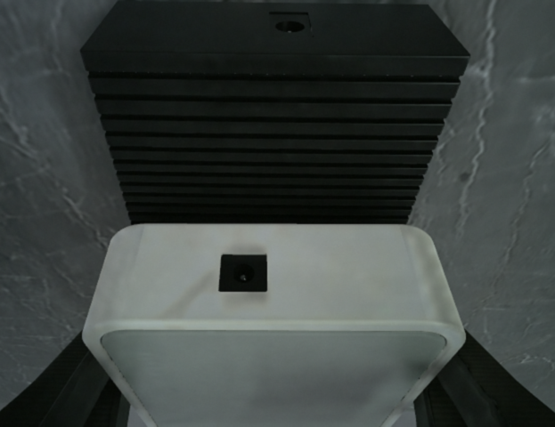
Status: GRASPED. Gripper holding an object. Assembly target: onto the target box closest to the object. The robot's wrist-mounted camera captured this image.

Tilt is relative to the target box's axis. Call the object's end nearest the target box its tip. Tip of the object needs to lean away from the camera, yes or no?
Yes
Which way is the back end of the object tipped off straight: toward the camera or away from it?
The back end is tipped away from the camera.
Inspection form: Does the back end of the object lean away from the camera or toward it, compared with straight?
The back end leans 4° away from the camera.
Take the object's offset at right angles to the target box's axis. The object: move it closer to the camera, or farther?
Closer
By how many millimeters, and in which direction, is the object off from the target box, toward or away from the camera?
10.4 mm away from the camera
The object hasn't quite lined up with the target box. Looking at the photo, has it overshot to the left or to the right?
It has overshot to the right.
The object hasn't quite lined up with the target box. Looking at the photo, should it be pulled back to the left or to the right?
It should be pulled back to the left.
